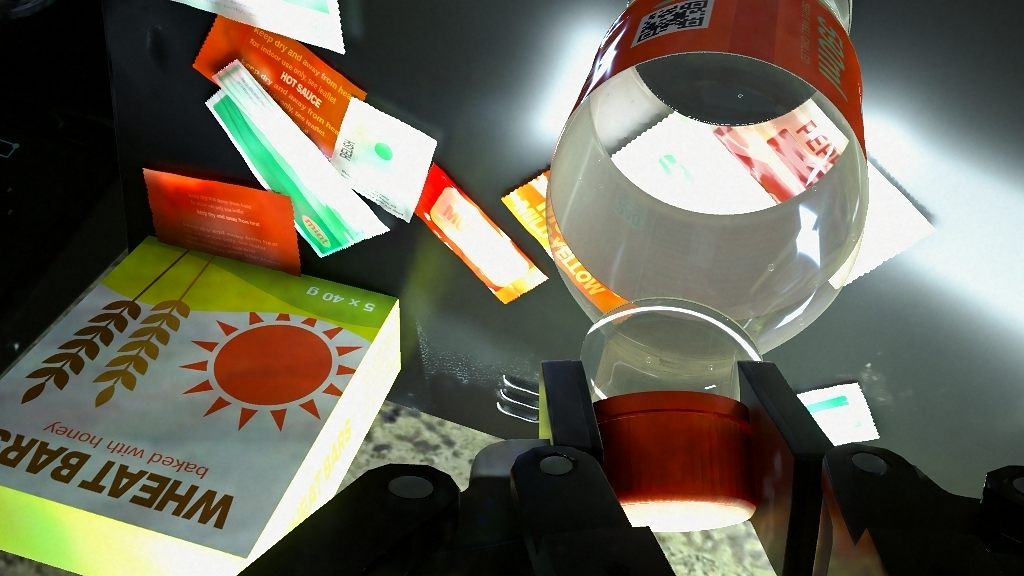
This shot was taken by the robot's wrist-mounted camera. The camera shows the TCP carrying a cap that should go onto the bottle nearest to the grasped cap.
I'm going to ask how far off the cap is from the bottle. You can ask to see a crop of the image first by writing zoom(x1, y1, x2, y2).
zoom(490, 240, 810, 560)
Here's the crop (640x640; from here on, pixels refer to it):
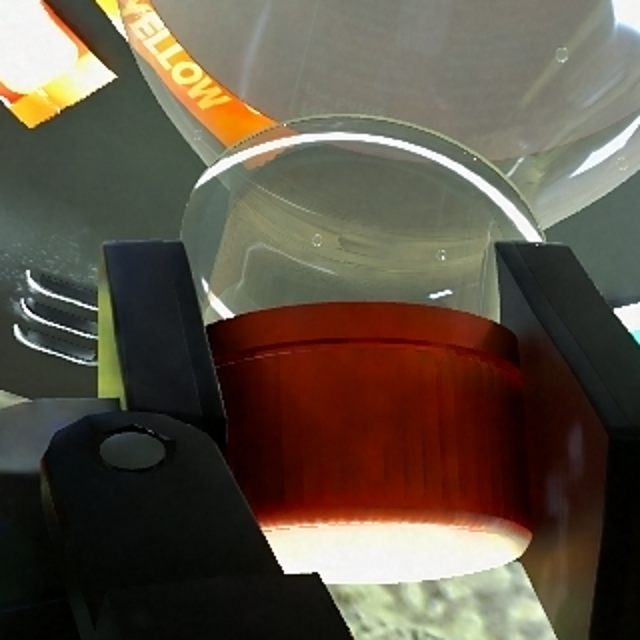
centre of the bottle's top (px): (359, 270)
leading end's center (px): (343, 355)
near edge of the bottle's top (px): (384, 128)
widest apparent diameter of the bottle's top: 374 px
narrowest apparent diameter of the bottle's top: 270 px
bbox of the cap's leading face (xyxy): [171, 301, 520, 401]
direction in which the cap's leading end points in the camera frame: [0.02, -0.91, 0.42]
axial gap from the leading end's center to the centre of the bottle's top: 10.4 mm
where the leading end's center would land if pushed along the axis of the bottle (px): (357, 273)
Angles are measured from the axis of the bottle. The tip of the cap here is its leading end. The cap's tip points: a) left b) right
a
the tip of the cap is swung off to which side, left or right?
left
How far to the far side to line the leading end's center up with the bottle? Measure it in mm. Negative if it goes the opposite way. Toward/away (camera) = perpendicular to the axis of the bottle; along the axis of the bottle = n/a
-0.4
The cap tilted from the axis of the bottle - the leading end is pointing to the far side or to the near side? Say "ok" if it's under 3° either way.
near side
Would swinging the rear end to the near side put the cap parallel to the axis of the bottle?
yes
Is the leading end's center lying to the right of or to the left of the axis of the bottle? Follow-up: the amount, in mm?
0.1 mm left
